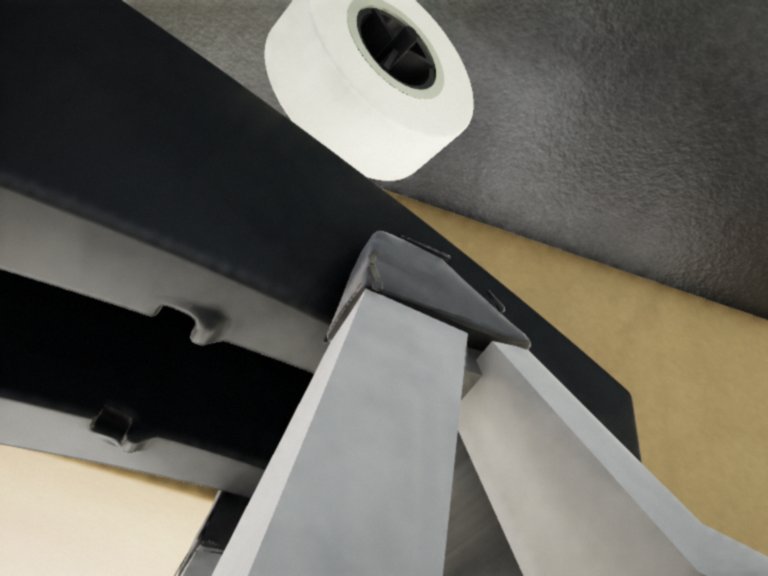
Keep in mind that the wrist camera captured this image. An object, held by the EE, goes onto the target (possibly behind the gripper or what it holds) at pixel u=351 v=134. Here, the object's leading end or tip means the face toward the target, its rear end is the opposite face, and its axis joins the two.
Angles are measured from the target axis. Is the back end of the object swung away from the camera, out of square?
No
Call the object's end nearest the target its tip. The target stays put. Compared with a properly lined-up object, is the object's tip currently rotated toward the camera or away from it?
The tip is rotated 12.6° away from the camera.
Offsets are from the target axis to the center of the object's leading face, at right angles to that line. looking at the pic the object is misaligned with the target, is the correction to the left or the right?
to the right
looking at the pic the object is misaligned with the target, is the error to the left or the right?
to the left
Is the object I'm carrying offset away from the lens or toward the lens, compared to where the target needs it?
It's offset away from the lens.
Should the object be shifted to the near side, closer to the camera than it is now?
Yes
